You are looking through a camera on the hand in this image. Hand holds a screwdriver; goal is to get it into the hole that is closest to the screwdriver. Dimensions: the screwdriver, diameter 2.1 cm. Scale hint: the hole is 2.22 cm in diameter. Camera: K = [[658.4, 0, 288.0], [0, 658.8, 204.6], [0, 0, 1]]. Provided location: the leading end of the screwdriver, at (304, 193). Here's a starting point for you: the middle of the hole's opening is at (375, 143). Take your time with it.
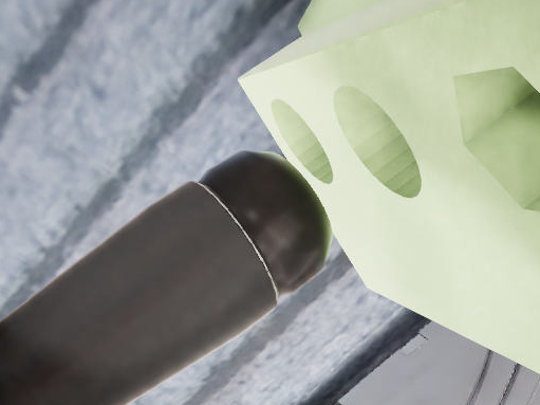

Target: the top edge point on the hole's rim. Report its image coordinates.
(336, 88)
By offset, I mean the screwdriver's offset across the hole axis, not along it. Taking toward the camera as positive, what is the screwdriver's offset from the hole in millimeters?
11 mm
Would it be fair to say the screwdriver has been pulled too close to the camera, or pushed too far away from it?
pulled
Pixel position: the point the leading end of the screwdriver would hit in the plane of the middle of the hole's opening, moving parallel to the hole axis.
(398, 126)
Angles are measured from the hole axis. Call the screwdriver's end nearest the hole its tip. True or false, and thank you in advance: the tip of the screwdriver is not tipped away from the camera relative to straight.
False
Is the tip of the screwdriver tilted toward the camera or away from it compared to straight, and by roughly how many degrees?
Away from the camera, 7°
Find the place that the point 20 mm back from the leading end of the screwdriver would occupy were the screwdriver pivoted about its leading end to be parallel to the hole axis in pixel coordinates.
(189, 276)
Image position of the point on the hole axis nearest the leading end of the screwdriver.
(290, 203)
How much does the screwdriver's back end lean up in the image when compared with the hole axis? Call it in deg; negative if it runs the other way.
1
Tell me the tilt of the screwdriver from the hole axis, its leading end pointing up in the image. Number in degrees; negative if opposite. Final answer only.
-1
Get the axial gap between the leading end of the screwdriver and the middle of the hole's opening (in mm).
18
